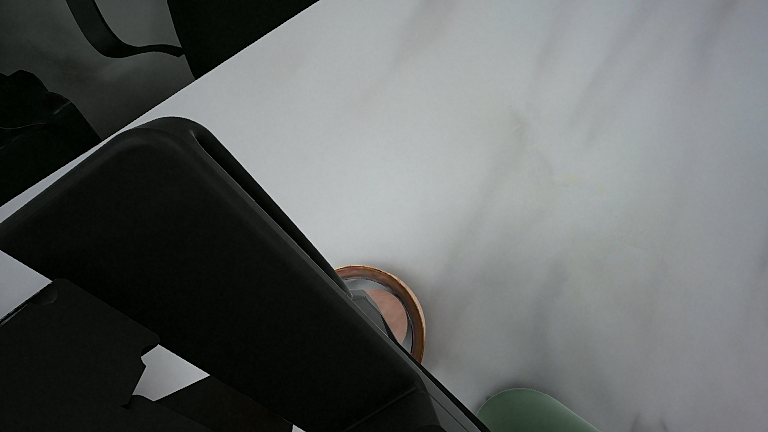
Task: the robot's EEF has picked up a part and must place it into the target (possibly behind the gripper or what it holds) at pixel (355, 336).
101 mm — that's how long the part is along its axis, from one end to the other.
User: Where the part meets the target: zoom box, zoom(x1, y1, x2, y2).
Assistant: zoom(240, 182, 490, 432)
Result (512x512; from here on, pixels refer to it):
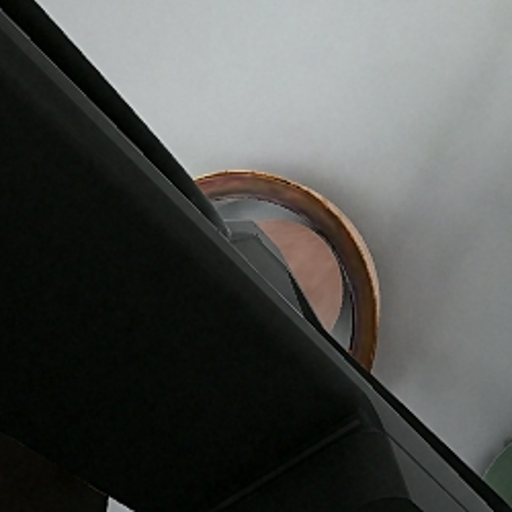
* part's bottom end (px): (277, 286)
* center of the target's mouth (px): (237, 316)
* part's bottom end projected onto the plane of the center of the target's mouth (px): (279, 284)

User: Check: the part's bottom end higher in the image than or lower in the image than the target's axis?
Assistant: higher

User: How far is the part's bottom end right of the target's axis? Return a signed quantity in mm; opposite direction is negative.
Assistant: 14.1

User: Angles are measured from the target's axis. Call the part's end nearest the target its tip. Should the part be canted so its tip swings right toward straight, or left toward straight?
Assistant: Left
